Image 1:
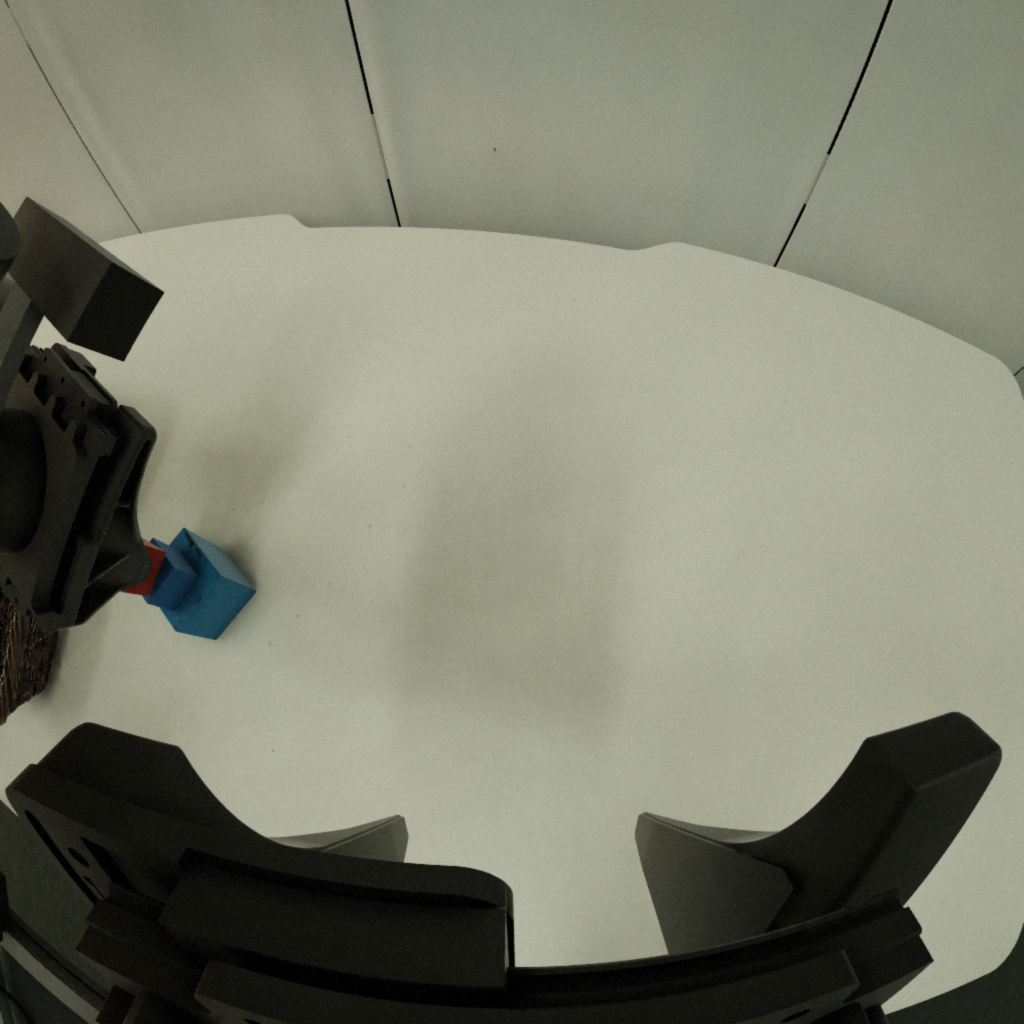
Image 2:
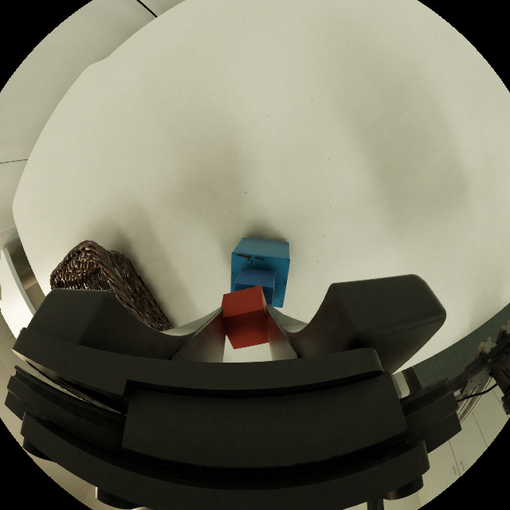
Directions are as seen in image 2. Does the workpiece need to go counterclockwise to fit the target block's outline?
No
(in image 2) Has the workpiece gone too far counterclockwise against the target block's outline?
Yes
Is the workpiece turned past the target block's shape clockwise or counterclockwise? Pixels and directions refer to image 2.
counterclockwise
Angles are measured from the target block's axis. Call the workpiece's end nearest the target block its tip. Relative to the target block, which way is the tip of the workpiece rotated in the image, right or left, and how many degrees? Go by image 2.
Left, 10 degrees
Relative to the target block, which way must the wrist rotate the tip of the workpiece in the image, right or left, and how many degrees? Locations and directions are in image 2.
Right, 10 degrees
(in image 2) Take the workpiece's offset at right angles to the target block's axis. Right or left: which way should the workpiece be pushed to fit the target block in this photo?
It should be pushed to the right.
